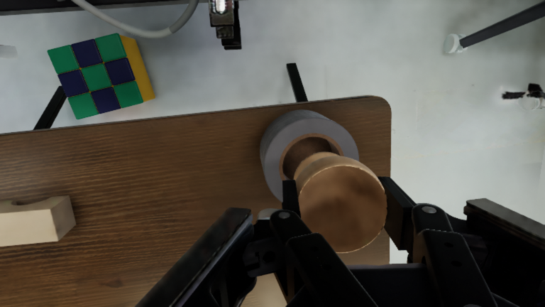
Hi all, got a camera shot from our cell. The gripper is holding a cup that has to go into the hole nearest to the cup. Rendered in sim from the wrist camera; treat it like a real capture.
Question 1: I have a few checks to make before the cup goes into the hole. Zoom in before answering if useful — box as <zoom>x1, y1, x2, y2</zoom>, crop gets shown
<zoom>250, 140, 400, 290</zoom>
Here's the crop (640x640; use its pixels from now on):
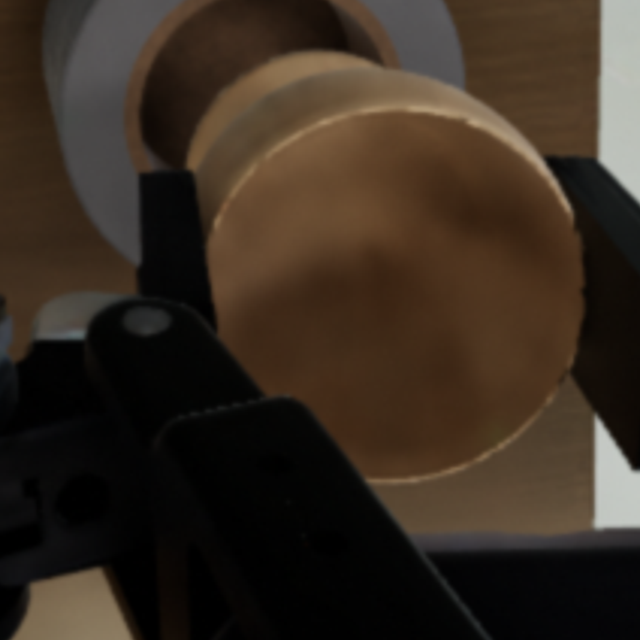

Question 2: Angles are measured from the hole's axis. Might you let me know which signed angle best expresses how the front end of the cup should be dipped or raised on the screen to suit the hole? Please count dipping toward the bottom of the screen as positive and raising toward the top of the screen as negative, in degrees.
-7°

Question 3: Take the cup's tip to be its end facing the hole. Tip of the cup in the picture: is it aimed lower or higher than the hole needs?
lower
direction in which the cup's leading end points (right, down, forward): [0.01, -0.15, 0.99]
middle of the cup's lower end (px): x=313, y=177
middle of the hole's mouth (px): x=265, y=111

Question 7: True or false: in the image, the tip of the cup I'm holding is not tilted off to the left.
True

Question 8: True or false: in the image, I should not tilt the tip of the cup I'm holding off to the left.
False
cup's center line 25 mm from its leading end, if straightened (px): x=361, y=239
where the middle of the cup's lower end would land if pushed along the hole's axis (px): x=264, y=112
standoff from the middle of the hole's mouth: 34.3 mm
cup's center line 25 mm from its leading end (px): x=341, y=220
